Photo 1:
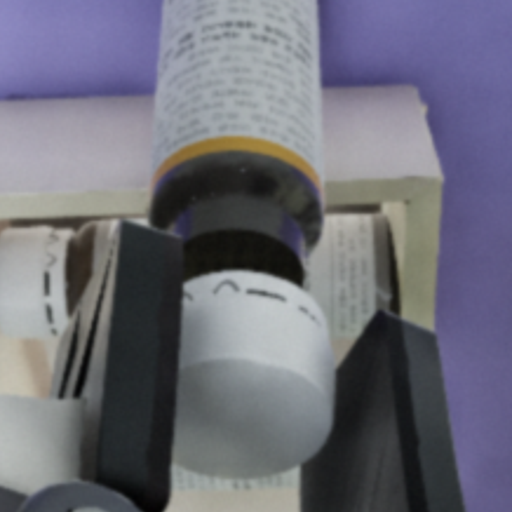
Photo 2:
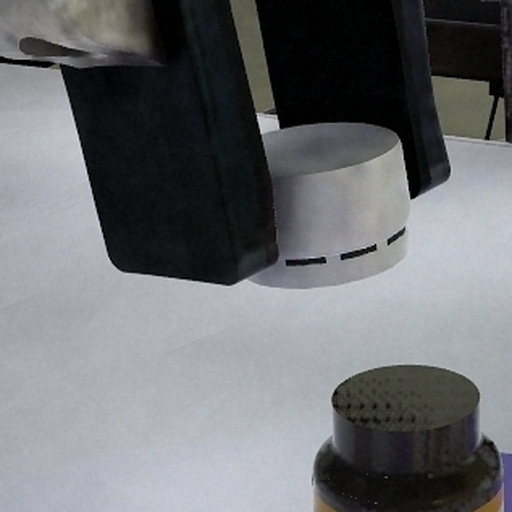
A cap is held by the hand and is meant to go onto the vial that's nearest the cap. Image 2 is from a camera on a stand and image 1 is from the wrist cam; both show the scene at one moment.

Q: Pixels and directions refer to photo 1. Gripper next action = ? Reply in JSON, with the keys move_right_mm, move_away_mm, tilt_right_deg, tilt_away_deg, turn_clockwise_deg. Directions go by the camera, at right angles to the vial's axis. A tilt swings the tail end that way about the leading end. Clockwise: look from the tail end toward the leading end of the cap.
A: {"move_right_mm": -0.7, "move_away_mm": 9.7, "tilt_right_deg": 0, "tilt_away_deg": 4, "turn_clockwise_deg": 0}
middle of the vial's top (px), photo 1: (234, 277)
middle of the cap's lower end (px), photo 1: (239, 333)
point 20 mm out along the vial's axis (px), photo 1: (232, 401)
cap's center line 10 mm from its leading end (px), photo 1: (237, 399)
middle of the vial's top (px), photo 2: (405, 396)
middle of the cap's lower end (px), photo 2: (323, 256)
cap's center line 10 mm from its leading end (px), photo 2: (312, 176)
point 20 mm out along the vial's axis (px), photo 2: (400, 242)
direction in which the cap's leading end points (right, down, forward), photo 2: [0.11, 0.90, 0.43]
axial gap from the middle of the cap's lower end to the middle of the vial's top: 17.3 mm
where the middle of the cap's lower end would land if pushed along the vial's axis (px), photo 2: (331, 387)
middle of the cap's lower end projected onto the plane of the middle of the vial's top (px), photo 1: (241, 225)
